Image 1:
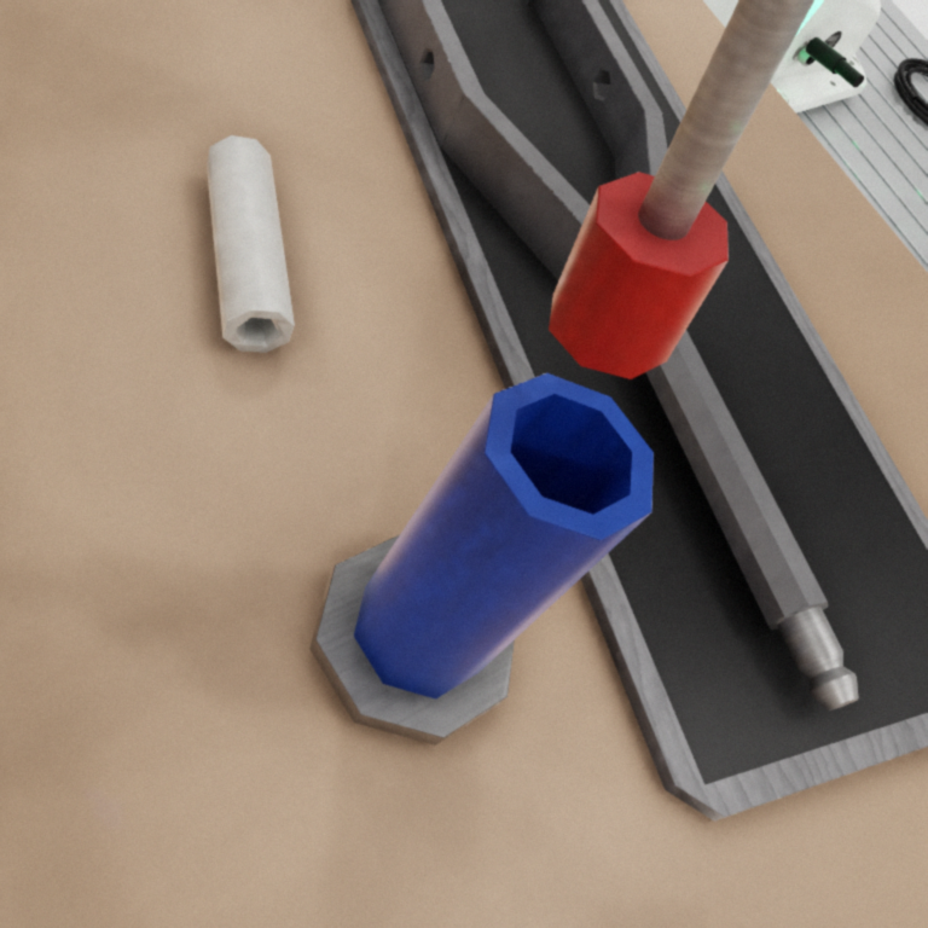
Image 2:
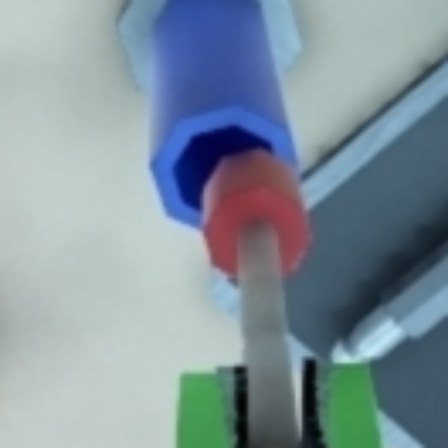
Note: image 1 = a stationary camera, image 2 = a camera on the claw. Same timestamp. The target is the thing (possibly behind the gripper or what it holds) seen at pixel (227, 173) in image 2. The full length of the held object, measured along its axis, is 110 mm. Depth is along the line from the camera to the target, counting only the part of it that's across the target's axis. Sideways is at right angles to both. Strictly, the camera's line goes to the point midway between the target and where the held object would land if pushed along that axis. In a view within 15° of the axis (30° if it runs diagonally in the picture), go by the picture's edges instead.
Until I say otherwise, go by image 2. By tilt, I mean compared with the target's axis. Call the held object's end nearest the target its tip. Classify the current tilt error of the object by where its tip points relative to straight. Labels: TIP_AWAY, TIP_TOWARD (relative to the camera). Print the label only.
TIP_AWAY

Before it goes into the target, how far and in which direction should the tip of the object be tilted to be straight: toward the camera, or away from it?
8° toward the camera

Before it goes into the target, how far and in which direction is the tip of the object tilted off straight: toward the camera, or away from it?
8° away from the camera

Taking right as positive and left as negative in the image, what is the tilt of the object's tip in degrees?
2°

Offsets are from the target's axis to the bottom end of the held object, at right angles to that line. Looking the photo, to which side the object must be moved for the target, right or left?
Left

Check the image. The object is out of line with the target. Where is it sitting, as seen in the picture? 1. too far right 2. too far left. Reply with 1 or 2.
1

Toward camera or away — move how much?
6.6 mm away from the camera.
